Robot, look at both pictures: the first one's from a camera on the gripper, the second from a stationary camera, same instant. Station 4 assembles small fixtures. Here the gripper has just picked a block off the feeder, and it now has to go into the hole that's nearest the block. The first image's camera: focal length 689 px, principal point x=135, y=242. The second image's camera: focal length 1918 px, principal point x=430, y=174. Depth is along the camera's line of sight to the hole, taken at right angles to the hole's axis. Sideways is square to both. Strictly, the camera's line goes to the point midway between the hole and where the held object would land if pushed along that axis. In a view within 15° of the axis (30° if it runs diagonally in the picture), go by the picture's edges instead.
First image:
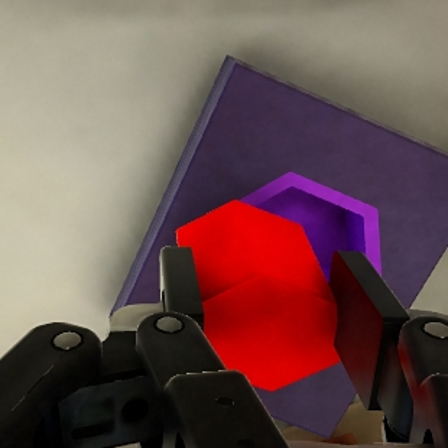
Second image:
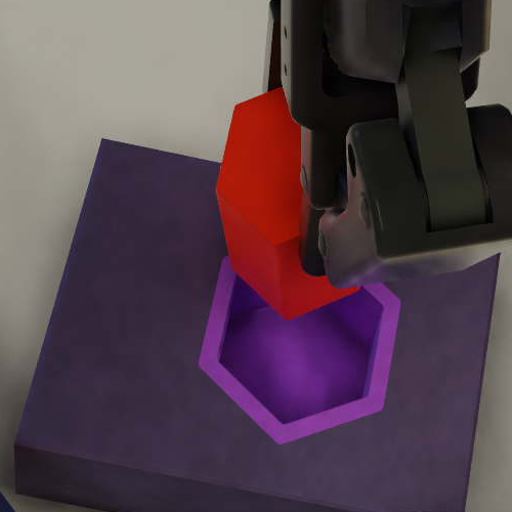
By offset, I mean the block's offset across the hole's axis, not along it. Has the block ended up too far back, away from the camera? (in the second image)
Yes

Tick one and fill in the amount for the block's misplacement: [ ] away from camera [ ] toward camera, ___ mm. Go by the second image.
Away from camera, 18.1 mm

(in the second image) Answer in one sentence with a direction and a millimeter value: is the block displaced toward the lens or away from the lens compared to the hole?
It is displaced 18.1 mm away from the lens.

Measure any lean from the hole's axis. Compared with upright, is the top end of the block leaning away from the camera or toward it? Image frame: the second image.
toward

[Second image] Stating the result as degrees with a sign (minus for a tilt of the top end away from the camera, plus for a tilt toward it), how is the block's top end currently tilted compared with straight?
+6.2°

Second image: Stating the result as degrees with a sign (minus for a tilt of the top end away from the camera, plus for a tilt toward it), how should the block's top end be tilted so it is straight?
-6.2°

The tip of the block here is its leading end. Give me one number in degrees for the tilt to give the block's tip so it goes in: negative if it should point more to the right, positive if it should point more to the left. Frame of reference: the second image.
+8.2°

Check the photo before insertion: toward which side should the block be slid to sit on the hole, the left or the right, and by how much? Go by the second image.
The right, 4.3 mm
